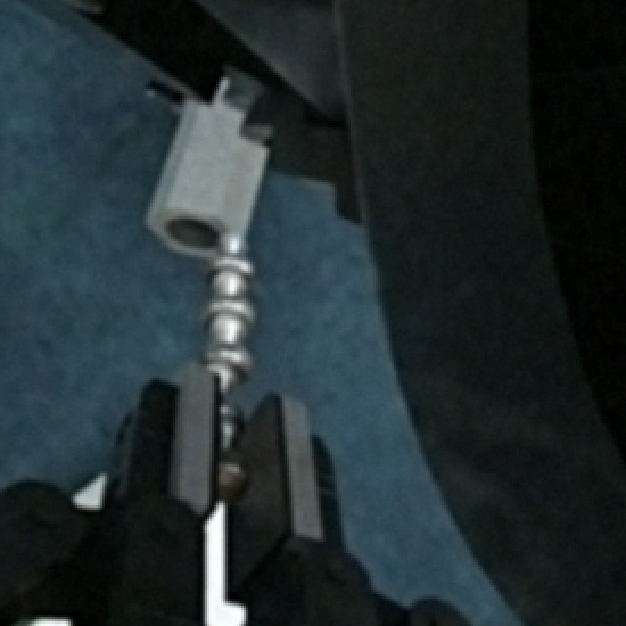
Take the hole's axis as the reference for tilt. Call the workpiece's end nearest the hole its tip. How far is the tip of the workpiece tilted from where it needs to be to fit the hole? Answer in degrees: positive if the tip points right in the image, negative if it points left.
-6°
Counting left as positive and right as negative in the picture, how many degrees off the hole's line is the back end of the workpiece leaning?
-6°
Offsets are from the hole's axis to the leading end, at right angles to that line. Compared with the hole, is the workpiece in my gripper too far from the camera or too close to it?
It's too close to the camera.
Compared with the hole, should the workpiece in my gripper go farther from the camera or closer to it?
It should go farther from the camera.
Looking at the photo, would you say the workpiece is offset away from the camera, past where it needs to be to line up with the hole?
No
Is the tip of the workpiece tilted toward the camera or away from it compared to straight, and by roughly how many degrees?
Away from the camera, 27°
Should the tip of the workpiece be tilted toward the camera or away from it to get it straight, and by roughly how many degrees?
Toward the camera, 27°
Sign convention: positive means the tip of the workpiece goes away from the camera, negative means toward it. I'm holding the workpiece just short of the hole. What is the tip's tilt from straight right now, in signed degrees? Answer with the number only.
27
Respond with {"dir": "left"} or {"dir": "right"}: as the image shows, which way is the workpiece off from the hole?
{"dir": "right"}
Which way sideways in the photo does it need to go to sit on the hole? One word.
left
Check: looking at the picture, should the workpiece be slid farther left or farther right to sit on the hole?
Farther left
